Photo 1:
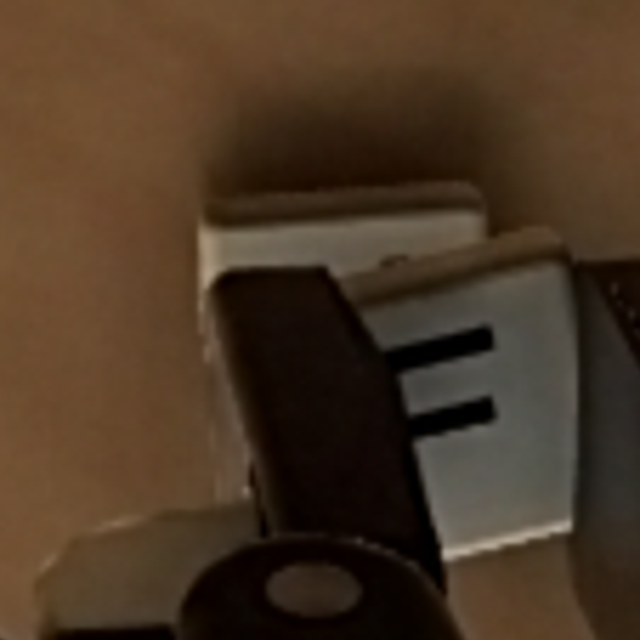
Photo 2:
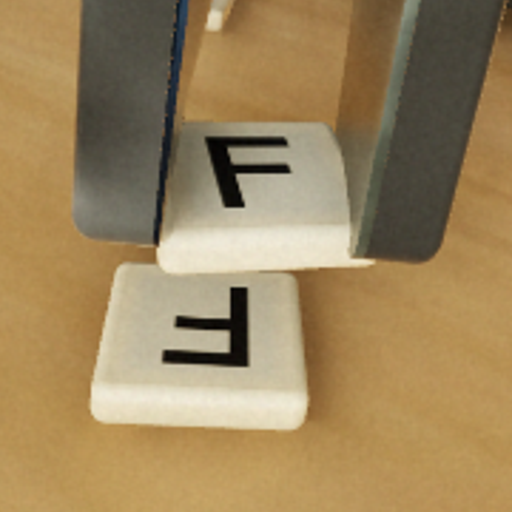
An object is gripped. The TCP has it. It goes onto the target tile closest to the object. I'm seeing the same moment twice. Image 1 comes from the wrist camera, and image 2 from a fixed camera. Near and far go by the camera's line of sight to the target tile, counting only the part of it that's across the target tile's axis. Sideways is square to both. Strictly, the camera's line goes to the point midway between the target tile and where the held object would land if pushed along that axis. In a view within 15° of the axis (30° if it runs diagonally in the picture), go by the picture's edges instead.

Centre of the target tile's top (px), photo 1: [351, 341]
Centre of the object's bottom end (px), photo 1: [434, 391]
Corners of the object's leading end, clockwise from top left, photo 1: [251, 291], [555, 216], [612, 489], [317, 561]
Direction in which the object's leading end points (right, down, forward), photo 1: [-0.03, -0.27, 0.96]
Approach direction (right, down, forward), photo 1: [-0.02, -0.24, 0.97]
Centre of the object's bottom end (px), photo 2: [253, 208]
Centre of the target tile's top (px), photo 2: [206, 322]
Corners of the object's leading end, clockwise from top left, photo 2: [139, 153], [325, 152], [383, 270], [158, 281]
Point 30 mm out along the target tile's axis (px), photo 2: [238, 26]
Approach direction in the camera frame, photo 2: [-0.14, 0.89, 0.44]
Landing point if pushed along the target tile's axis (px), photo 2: [239, 313]
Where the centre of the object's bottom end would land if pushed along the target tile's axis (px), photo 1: [398, 314]
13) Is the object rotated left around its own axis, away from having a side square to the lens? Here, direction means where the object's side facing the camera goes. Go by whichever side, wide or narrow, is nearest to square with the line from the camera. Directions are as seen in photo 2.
No
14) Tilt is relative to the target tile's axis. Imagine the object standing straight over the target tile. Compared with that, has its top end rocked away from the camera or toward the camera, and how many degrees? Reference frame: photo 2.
Toward the camera, 2 degrees.
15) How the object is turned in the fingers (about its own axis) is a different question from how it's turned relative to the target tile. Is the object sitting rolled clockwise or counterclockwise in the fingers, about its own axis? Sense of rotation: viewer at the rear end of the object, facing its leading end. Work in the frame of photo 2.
Counterclockwise
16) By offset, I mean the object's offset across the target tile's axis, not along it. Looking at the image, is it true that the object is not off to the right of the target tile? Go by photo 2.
No
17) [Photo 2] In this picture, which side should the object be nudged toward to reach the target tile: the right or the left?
It should be nudged toward the left.
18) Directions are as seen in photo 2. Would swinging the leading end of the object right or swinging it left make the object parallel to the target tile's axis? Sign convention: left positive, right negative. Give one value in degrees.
-1
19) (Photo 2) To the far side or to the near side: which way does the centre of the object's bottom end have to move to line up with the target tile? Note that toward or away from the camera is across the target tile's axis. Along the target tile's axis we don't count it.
Near side
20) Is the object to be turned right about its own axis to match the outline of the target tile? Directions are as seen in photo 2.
No
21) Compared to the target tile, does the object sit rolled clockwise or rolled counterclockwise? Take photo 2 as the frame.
Counterclockwise
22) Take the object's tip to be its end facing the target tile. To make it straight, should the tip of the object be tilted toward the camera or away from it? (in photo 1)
The tip should be tilted 2° away from the camera.
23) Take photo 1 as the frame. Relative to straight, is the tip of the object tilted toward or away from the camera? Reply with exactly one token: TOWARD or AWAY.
TOWARD
